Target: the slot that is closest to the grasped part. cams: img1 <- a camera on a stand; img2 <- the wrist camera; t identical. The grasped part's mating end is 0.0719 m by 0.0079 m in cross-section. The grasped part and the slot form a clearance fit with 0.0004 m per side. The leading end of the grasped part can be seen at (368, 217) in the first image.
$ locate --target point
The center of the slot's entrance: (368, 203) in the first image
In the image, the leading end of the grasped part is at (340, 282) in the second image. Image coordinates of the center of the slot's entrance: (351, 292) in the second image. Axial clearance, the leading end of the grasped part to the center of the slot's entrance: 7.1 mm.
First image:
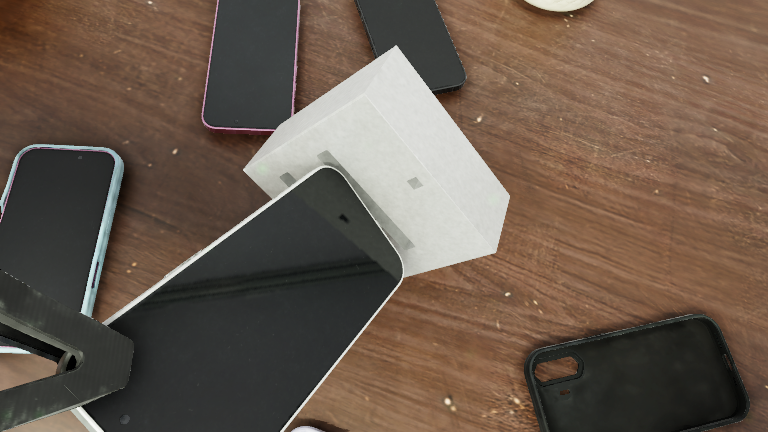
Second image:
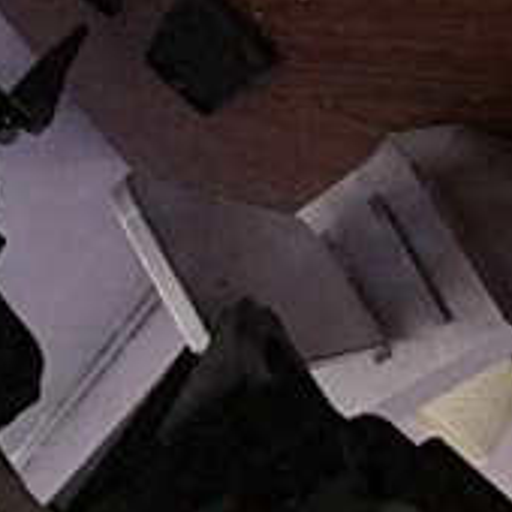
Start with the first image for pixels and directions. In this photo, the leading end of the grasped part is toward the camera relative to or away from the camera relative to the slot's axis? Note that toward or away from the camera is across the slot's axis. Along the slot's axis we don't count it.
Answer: away
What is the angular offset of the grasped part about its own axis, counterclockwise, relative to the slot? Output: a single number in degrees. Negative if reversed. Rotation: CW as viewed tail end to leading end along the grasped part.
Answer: 4
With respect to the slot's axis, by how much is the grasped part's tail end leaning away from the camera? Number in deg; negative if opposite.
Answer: -6
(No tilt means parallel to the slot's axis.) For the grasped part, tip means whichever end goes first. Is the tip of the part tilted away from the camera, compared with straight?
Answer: Yes
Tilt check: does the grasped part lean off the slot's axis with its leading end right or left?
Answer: right
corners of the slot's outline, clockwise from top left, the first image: (316, 155), (327, 149), (416, 246), (404, 250)
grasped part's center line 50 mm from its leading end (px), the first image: (309, 273)
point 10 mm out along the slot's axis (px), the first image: (361, 216)
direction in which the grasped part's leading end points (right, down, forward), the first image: [0.50, -0.50, 0.71]
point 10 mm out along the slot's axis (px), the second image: (341, 288)
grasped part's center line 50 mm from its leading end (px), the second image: (299, 280)
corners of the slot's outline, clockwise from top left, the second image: (315, 237), (328, 227), (393, 356), (377, 366)
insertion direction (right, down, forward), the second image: [0.55, 0.34, 0.76]
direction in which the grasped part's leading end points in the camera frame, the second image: [0.42, 0.16, 0.89]
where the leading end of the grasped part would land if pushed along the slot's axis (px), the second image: (347, 286)
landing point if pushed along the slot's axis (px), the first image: (373, 208)
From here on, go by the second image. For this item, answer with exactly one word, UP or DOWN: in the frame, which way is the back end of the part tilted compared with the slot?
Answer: DOWN
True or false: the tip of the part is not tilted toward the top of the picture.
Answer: False
